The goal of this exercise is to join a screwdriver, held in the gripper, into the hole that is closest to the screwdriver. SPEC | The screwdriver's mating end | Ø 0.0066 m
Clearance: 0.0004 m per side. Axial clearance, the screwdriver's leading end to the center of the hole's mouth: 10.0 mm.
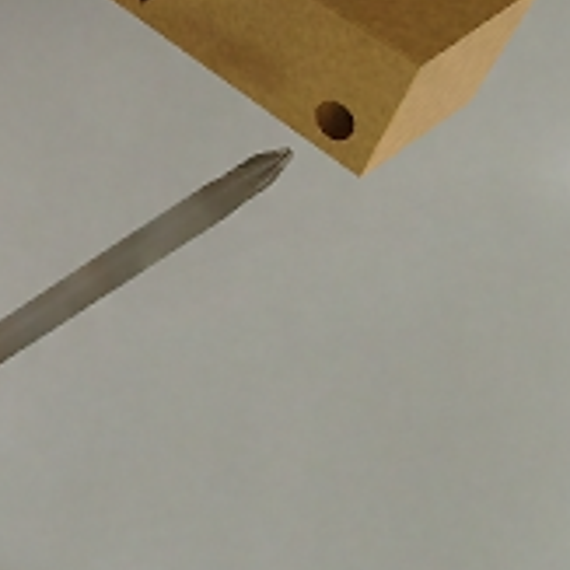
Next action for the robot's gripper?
Tilt the screwdriver's back end 16° toward the viewer, pivoting on its leading end. Shift the screwdriver 0.6 mm away from the viewer. Then guide it straight in.
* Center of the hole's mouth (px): (334, 120)
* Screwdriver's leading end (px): (290, 151)
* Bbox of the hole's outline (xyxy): [315, 100, 354, 140]
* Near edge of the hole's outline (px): (349, 110)
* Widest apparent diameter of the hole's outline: 45 px
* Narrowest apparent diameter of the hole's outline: 34 px
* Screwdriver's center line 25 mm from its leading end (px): (155, 240)
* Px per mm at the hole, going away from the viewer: 4.6
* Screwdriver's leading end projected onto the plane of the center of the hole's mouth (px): (337, 119)
